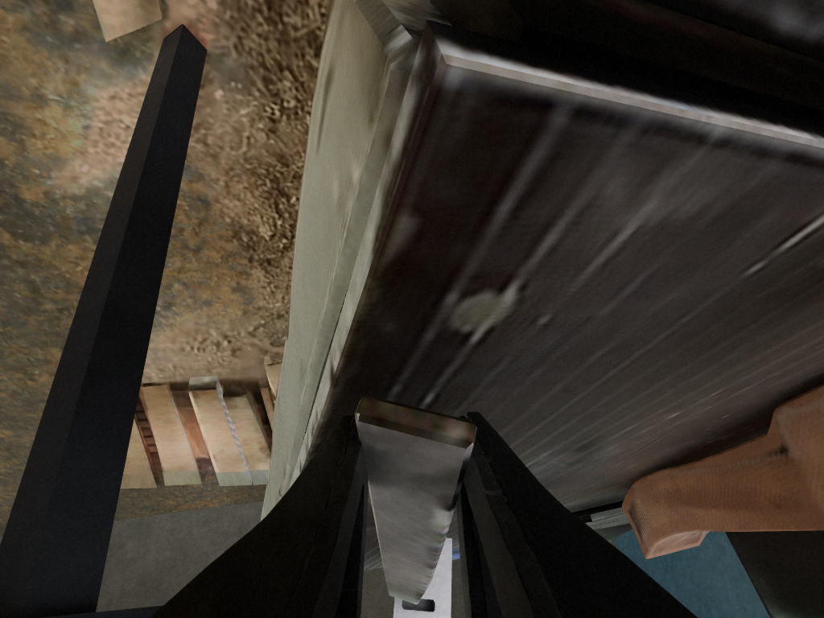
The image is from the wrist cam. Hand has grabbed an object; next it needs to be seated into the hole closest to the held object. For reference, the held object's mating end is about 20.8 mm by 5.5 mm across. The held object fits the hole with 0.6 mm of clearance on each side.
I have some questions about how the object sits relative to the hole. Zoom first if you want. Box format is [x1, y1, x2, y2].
[350, 508, 460, 618]
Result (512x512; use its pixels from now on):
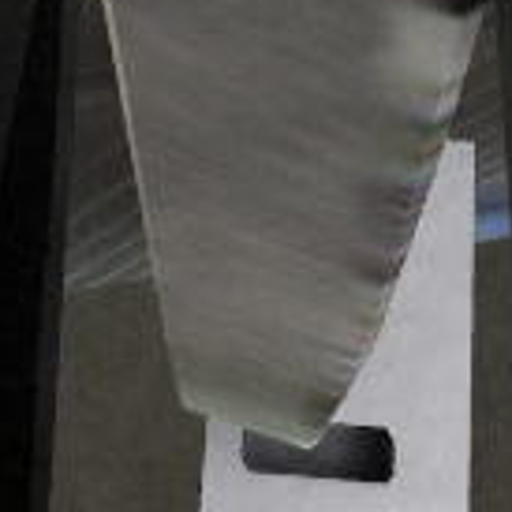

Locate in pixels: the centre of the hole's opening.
(318, 449)

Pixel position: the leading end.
(249, 409)

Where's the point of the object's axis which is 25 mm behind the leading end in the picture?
(249, 390)

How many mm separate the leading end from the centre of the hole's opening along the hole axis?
Can't tell exactly when looking along the axis: roughly 0 to 33 mm. A side view would help.

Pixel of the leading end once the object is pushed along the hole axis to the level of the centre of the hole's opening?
(249, 410)

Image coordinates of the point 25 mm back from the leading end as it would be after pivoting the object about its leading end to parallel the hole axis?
(246, 405)

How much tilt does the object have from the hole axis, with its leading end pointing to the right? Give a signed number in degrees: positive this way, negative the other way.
-1.0

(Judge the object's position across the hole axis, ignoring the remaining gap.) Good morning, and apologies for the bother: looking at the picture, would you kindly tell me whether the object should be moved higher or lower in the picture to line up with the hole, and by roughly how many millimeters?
Lower, by 4.7 mm

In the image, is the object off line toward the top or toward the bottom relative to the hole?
Toward the top

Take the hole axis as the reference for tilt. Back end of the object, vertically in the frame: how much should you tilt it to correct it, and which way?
4.1°, down

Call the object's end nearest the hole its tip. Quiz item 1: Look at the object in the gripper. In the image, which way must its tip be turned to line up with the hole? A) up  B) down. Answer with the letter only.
A

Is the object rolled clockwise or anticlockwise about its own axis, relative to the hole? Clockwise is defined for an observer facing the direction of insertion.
Clockwise

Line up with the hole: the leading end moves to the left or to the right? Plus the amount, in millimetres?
Right, 9.9 mm

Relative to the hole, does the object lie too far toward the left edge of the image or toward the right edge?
It lies too far toward the left edge.
